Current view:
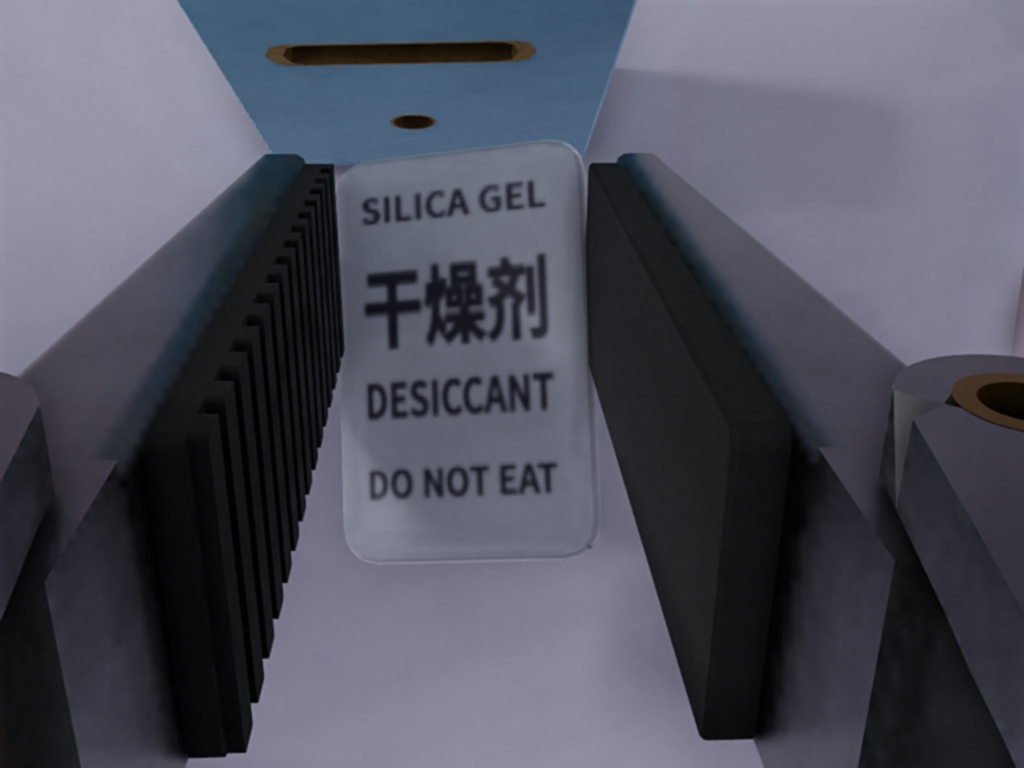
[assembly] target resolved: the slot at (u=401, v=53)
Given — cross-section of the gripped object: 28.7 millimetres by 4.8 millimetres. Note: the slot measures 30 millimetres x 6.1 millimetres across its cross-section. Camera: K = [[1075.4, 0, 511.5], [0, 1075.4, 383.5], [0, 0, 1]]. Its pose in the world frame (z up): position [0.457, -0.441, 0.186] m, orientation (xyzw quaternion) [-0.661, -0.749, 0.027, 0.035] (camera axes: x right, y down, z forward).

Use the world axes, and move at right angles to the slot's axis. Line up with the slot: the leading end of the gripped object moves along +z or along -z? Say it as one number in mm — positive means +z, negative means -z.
-16.0
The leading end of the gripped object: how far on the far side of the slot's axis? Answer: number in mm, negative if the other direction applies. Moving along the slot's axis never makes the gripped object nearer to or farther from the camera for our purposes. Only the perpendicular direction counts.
-16.3
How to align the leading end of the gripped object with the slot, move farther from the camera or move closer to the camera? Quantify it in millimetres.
16.3 mm farther
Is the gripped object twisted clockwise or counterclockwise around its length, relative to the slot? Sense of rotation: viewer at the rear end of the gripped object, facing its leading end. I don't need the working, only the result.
counterclockwise
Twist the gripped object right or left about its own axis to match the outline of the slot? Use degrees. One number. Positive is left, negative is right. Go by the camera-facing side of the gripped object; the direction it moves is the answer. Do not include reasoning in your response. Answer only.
-15.9
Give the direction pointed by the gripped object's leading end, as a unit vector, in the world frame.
[-0.99, -0.16, -0.01]
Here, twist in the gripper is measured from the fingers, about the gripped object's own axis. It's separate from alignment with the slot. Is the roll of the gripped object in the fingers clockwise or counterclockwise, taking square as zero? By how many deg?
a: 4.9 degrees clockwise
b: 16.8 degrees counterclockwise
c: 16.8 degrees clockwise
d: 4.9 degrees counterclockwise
b
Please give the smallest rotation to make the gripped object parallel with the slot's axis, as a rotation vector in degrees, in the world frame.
[0, 1, 0]
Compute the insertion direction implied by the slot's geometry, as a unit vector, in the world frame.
[-0.99, -0.16, 0.00]
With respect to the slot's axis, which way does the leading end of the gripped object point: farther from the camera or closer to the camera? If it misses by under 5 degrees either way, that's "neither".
neither
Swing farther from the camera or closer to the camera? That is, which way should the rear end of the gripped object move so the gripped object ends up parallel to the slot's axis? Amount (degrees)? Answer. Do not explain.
0.7 degrees farther
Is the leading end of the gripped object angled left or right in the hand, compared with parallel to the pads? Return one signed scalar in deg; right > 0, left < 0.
-1.2
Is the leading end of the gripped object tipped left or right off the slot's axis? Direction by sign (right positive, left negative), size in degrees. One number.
-0.2
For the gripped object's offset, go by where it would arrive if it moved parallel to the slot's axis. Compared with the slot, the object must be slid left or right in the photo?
Left
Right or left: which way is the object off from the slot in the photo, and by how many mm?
Right, 6.2 mm
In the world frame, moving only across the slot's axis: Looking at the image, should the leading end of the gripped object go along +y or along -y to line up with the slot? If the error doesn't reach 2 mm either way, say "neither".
-y
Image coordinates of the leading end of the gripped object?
(456, 150)
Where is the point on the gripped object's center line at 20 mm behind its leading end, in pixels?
(462, 328)
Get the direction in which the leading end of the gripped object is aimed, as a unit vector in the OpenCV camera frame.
[-0.04, -0.99, 0.10]
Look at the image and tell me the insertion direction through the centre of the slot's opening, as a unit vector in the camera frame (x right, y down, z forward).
[-0.03, -1.00, 0.09]
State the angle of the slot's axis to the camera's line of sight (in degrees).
67.9
